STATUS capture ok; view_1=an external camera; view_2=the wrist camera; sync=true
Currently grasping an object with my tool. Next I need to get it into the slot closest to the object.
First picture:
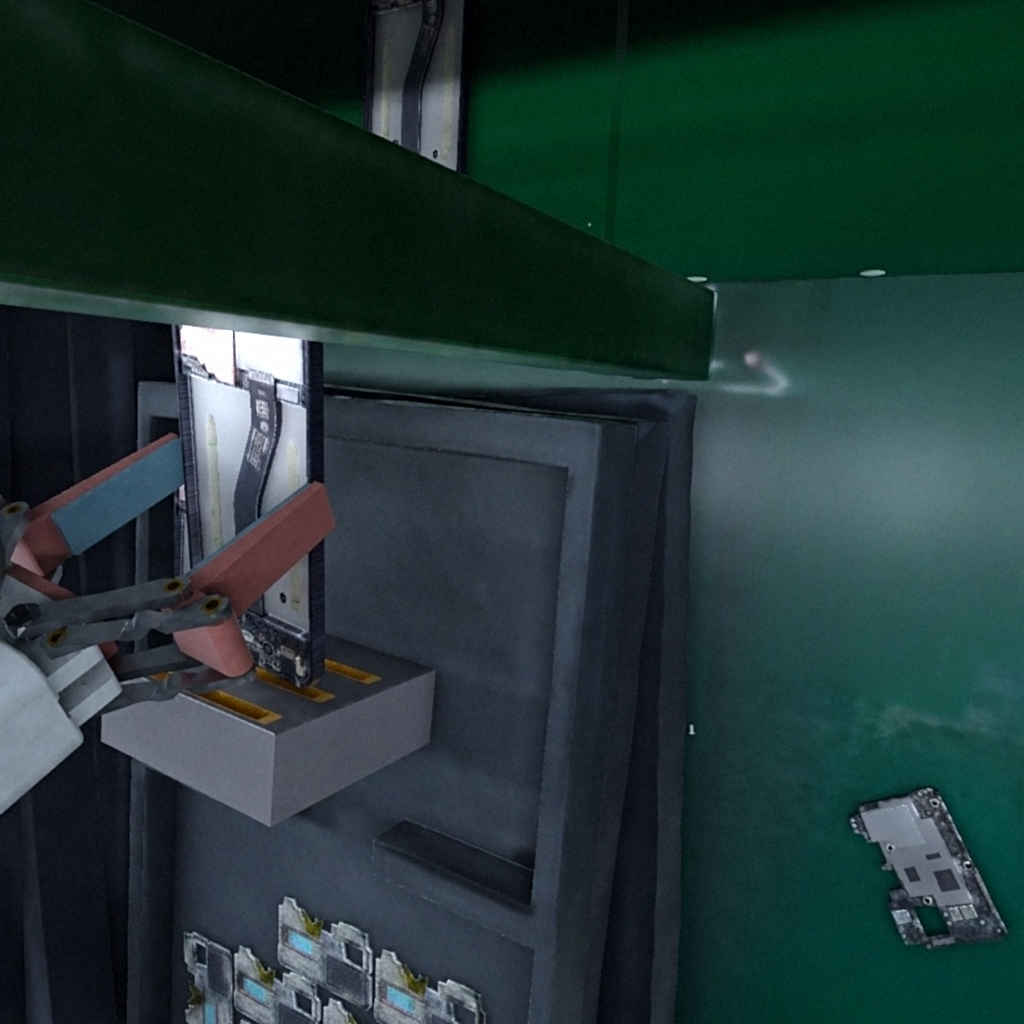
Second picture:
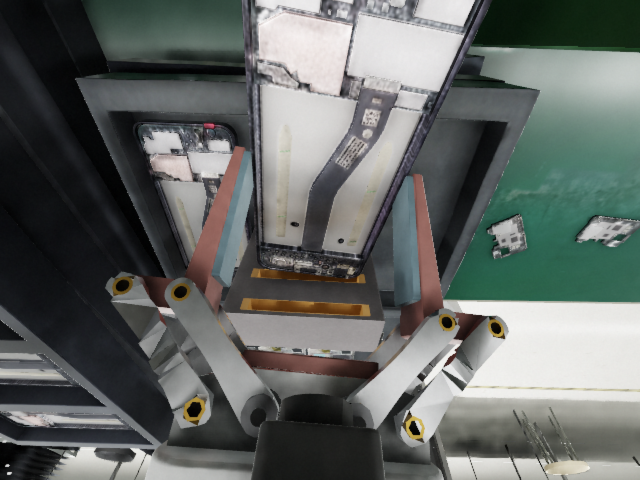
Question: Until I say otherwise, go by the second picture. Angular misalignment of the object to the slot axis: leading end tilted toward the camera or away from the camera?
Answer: away

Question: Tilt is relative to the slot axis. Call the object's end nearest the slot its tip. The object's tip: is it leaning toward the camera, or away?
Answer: away

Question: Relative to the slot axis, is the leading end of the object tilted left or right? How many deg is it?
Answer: left, 6°

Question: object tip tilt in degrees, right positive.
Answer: -6

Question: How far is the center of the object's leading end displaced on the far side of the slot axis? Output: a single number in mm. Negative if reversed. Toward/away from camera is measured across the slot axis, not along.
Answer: 0.0

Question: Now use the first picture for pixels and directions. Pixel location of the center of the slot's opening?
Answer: (256, 672)

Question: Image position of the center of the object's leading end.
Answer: (257, 660)

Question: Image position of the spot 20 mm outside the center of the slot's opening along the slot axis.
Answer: (258, 629)

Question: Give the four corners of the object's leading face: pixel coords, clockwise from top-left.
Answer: (200, 638), (214, 632), (317, 683), (304, 691)

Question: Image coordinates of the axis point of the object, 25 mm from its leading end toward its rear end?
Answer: (255, 610)

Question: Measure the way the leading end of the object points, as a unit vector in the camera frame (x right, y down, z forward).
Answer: [-0.08, 0.92, 0.38]

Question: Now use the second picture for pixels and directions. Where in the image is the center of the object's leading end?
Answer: (308, 270)

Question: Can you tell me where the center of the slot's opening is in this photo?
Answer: (308, 275)

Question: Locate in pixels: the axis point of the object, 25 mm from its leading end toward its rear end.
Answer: (312, 249)

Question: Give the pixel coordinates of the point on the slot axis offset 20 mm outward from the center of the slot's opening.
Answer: (309, 255)

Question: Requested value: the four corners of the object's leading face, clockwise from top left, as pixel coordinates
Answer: (265, 261), (351, 271), (351, 279), (263, 269)

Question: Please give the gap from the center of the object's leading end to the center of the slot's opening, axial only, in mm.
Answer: 5.6 mm

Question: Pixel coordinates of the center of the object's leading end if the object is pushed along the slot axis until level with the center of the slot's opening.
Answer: (308, 275)

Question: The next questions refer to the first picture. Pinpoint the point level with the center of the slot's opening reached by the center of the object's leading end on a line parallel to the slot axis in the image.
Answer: (256, 672)

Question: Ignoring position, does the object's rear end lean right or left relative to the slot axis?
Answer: left

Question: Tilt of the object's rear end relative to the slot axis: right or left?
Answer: left

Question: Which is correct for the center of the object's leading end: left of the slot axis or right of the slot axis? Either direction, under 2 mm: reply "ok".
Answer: ok
